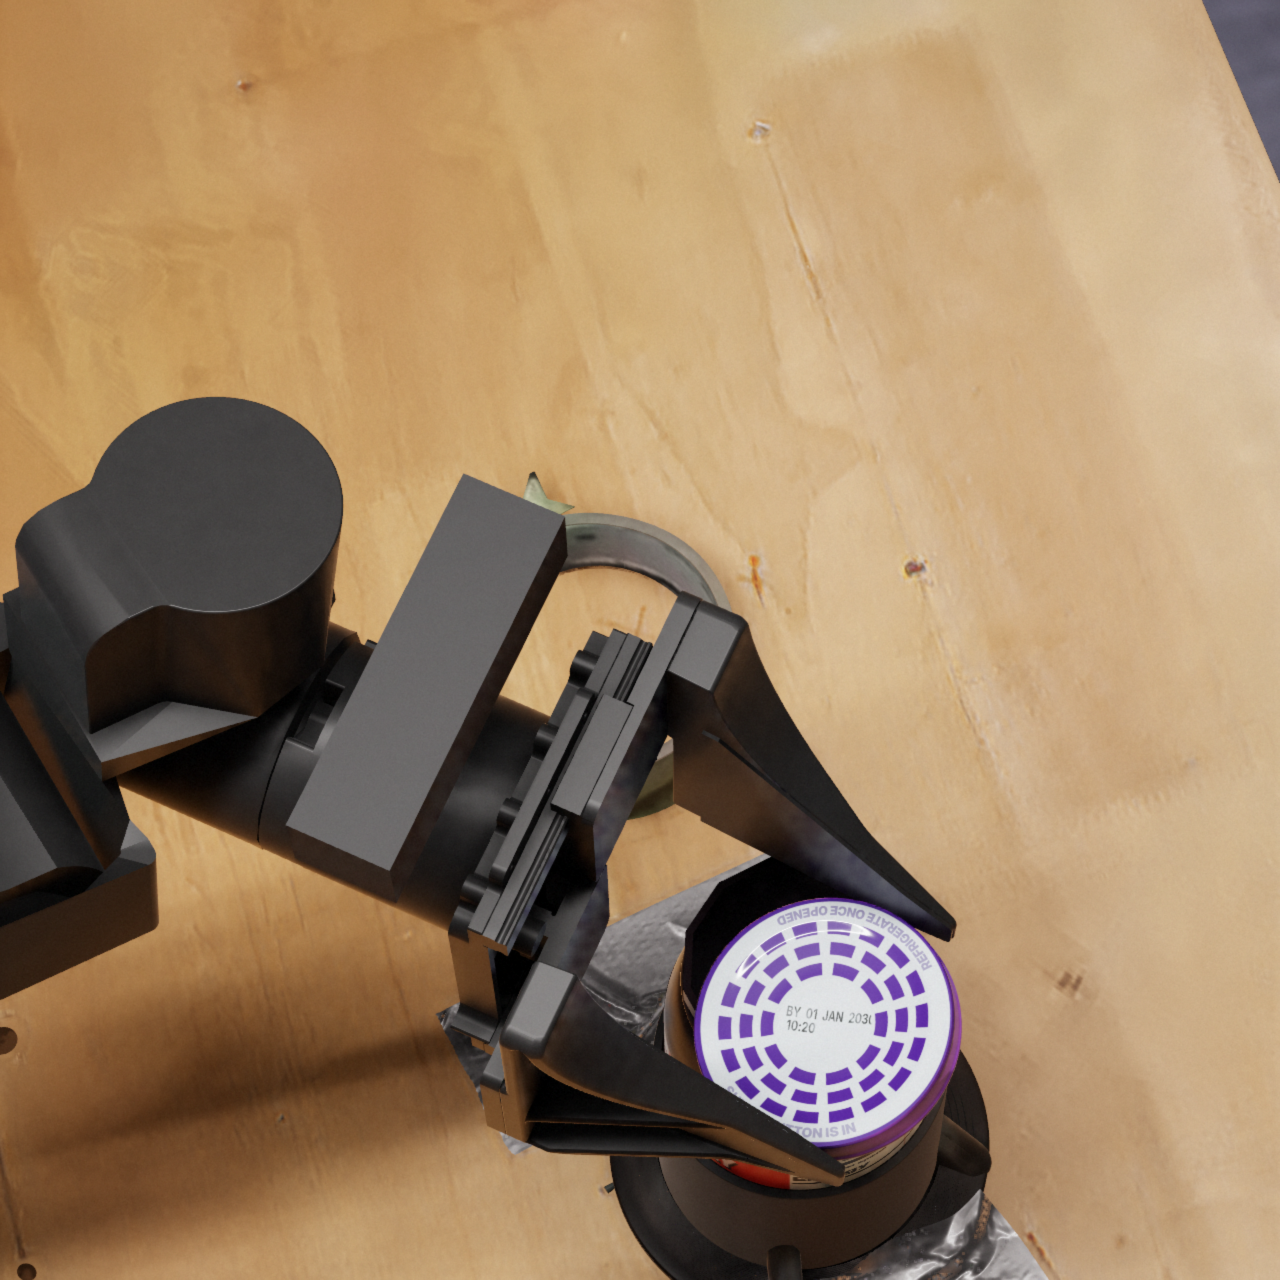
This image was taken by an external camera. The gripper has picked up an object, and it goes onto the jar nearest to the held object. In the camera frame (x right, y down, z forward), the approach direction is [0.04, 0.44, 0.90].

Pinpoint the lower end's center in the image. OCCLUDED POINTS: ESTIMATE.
(829, 1033)
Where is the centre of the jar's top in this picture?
(800, 963)
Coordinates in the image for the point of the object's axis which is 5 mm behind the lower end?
(825, 1026)
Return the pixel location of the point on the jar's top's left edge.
(680, 963)
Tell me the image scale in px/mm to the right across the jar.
4.0
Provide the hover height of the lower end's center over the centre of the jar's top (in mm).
10.7 mm
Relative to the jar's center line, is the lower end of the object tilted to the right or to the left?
right
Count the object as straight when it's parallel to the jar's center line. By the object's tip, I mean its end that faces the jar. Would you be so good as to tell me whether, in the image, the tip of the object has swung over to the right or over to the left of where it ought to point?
It has swung 10° over to the right.
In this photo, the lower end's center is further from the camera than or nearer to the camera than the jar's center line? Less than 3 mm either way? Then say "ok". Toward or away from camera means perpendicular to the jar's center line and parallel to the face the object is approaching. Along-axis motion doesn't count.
nearer
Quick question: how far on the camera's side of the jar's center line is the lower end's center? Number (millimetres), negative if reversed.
+22.8
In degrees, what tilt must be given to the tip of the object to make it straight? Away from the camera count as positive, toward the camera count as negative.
-2°
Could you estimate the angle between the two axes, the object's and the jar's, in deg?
11°
